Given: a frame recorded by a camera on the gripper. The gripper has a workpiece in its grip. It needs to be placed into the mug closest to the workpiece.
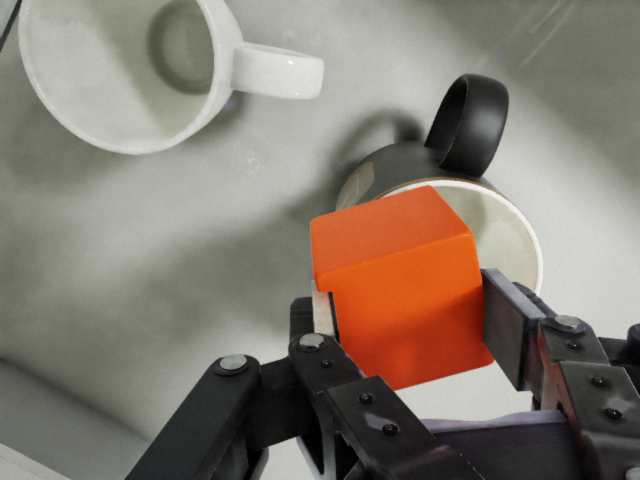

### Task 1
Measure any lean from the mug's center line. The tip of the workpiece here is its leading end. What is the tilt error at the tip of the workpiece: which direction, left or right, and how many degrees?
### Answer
Left, 5°
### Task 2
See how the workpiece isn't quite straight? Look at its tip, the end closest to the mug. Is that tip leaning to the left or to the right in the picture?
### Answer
Left
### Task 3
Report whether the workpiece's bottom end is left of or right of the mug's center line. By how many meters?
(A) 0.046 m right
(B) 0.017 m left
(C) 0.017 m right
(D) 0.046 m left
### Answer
B
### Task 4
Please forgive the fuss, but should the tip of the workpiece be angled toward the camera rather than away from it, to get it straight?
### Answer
No
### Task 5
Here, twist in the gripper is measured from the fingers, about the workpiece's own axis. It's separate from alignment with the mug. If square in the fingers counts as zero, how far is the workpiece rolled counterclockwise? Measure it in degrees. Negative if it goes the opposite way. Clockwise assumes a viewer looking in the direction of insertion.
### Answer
13
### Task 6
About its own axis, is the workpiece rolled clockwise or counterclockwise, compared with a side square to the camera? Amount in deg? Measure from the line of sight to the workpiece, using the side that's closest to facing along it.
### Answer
clockwise, 7°
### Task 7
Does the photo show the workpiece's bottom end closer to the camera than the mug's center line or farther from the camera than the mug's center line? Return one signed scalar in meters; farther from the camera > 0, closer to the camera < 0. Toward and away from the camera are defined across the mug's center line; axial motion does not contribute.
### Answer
-0.022
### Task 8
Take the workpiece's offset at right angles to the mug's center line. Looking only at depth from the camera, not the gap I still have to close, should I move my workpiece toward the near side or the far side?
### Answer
Toward the far side.
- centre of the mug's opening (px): (434, 282)
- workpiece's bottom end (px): (384, 256)
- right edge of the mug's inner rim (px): (535, 254)
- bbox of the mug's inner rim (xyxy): [335, 186, 536, 364]
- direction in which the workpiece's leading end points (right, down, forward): [-0.05, -0.38, 0.92]
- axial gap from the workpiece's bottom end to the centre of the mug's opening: 0.009 m
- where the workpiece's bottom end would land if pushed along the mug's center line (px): (382, 248)
